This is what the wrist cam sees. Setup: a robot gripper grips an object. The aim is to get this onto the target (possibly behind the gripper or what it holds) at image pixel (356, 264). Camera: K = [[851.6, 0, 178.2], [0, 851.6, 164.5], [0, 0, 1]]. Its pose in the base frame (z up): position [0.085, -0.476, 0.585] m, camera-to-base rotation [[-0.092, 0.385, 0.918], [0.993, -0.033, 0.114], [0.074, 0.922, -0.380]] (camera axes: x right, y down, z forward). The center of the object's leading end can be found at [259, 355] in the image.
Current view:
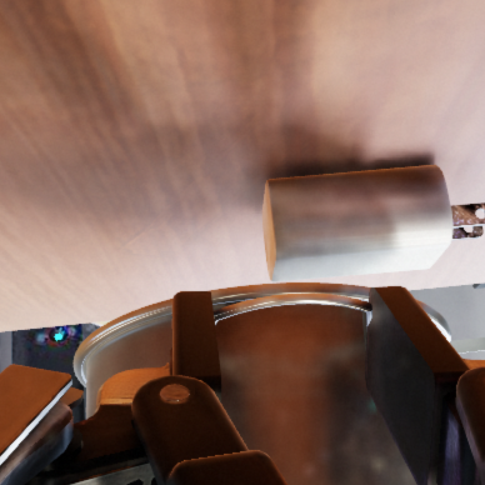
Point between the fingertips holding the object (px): [286, 331]
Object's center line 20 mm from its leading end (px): [267, 433]
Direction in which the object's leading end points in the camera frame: [-0.05, -0.86, 0.51]
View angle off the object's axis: 72°
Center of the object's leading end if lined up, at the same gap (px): [370, 352]
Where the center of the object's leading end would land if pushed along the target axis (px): [249, 264]
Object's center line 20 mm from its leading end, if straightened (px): [268, 435]
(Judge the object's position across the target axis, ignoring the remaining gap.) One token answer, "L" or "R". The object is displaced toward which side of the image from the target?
L
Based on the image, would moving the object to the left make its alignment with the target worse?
Yes
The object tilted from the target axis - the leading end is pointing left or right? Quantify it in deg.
0°
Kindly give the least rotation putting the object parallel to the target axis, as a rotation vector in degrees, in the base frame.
[-2, 8, 0]
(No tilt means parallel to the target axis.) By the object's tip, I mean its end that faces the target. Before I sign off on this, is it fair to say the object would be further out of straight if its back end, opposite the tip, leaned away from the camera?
No
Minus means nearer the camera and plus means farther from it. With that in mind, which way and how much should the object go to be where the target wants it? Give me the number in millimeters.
+13.8 mm
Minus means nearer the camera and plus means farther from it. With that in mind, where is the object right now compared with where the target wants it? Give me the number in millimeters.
-13.8 mm
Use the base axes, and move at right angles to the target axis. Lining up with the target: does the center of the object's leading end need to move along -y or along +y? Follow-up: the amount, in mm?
+y, 31.5 mm
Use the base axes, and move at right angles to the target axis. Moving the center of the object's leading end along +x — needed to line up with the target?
Yes
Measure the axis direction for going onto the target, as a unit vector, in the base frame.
[0.00, 0.00, -1.00]
